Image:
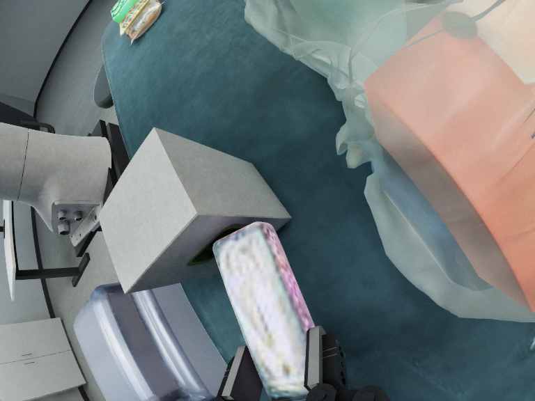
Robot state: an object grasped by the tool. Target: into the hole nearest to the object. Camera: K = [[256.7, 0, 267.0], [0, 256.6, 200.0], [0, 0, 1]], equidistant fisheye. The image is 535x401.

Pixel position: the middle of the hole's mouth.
[217, 245]
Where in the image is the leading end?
[240, 231]
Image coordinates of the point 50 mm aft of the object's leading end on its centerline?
[272, 314]
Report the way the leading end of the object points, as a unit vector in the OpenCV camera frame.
[-0.36, -0.89, 0.28]
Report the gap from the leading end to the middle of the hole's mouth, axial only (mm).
5.4 mm
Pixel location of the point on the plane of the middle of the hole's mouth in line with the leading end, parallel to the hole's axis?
[235, 223]
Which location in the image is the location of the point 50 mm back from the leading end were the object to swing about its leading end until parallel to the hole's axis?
[289, 306]
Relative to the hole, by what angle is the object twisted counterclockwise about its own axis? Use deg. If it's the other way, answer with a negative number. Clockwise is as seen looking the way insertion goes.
-7
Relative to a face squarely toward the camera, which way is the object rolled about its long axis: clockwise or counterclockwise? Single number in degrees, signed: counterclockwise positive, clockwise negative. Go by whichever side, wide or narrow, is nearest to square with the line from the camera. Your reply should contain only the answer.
25
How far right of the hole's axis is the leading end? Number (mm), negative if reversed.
16.5
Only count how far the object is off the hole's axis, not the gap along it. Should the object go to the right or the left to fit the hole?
It should go to the left.
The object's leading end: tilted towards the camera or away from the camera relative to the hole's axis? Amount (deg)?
Towards, 6°
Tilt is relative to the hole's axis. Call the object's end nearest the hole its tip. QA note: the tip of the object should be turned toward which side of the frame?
Left
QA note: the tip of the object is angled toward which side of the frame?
Right
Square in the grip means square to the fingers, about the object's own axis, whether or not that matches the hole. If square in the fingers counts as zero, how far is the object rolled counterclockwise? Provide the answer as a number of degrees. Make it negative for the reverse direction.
0
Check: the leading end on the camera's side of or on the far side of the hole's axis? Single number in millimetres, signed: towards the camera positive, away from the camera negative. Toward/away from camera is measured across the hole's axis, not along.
17.4
